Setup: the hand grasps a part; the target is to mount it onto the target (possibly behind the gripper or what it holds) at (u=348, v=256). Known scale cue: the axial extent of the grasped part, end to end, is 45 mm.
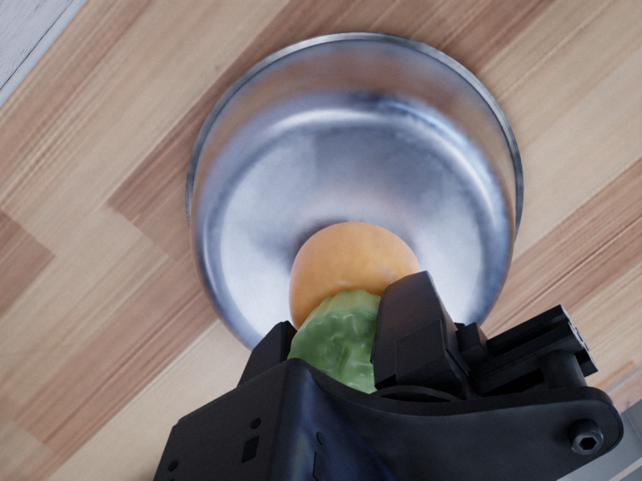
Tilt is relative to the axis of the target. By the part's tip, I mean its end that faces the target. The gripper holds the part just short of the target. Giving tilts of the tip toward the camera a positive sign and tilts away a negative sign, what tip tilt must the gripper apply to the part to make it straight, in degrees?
-7.6°
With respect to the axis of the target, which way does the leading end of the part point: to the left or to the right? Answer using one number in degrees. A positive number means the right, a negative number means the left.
-1.0
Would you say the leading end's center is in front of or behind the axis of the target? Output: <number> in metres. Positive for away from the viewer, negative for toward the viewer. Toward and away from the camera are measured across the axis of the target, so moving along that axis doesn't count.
+0.0046
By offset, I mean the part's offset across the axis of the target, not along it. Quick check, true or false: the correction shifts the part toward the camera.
True
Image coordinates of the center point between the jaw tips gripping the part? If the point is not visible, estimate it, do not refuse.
(357, 330)
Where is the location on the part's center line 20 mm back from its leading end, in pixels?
(355, 315)
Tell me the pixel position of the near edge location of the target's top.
(356, 110)
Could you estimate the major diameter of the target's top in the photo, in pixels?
293
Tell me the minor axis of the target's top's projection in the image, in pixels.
269
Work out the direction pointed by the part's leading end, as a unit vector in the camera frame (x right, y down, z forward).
[0.05, -0.48, 0.88]
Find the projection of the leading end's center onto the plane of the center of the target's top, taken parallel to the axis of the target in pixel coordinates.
(356, 271)
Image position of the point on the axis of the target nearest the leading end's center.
(348, 261)
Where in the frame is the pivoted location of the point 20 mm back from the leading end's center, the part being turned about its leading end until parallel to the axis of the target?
(354, 307)
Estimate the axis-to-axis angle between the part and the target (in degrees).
7.7
